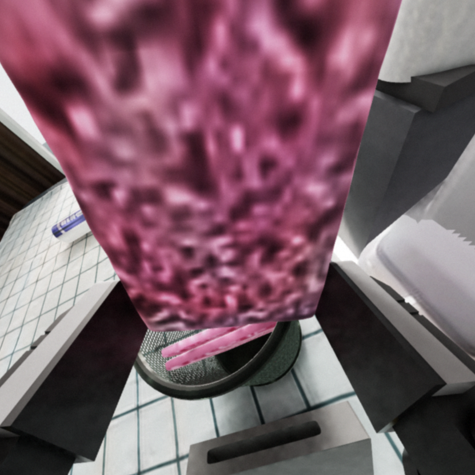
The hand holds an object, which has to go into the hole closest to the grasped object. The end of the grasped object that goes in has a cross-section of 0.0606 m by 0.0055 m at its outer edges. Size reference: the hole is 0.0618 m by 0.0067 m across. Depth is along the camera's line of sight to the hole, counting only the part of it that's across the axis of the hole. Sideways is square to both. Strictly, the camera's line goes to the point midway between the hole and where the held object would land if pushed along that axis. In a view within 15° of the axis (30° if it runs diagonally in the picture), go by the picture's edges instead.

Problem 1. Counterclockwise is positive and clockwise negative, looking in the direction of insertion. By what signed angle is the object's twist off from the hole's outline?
-3°
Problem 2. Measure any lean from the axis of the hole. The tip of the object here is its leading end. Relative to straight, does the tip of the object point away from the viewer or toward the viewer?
away
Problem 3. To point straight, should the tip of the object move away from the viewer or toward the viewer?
toward
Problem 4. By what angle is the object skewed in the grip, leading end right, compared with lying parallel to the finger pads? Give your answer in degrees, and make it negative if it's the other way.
0
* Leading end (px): (233, 323)
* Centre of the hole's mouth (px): (261, 442)
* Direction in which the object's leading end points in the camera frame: [0.07, 0.80, 0.60]
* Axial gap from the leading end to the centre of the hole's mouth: 74.6 mm
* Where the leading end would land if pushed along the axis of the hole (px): (281, 429)
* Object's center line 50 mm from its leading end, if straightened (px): (165, 175)
